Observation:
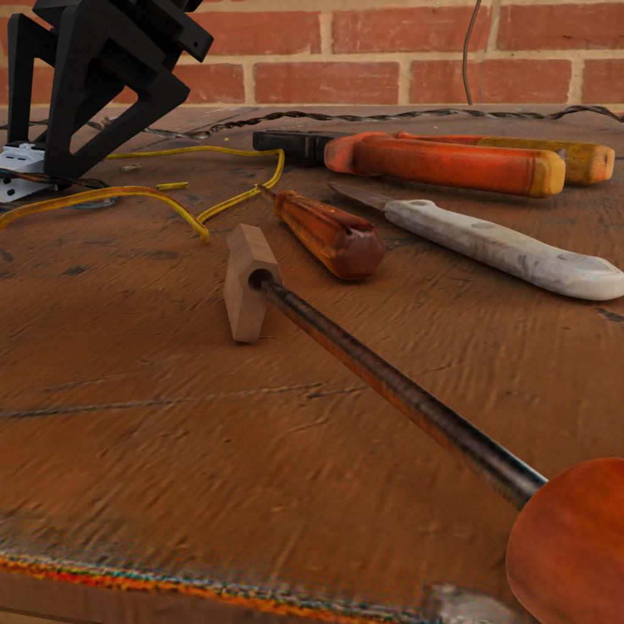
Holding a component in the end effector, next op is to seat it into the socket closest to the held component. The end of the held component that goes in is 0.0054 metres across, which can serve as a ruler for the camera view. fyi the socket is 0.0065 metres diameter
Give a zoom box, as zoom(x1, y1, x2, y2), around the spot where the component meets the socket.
zoom(220, 220, 320, 320)
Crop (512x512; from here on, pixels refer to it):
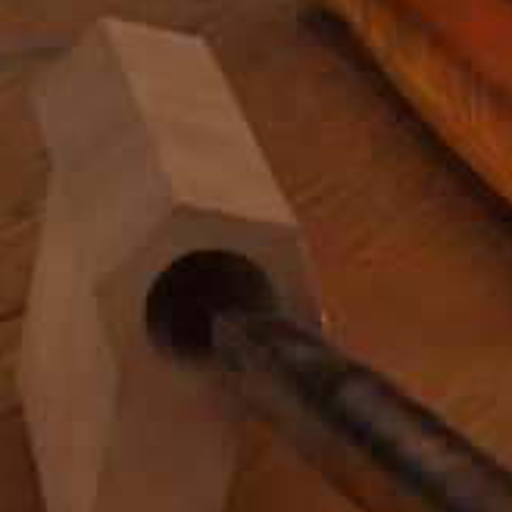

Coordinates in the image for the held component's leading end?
x=220, y=322

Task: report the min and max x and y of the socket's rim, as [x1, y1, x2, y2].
[144, 248, 279, 377]

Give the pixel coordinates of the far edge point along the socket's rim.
x=235, y=372

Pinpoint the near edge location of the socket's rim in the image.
x=187, y=253

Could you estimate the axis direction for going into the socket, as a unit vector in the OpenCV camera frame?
[-0.19, -0.35, 0.92]

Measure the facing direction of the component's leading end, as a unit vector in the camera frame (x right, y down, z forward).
[-0.40, -0.30, 0.87]

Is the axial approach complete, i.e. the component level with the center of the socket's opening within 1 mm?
yes

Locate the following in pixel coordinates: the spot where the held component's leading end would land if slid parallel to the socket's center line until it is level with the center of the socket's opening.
x=218, y=316

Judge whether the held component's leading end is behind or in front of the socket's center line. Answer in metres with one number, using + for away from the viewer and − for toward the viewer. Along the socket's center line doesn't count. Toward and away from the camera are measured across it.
+0.0003

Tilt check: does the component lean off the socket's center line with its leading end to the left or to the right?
left

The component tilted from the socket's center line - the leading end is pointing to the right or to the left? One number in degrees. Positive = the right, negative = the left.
-12

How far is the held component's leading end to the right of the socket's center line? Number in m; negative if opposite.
+0.0002

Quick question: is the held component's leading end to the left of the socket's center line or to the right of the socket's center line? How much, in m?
0.0002 m right

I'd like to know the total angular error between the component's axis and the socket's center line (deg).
13
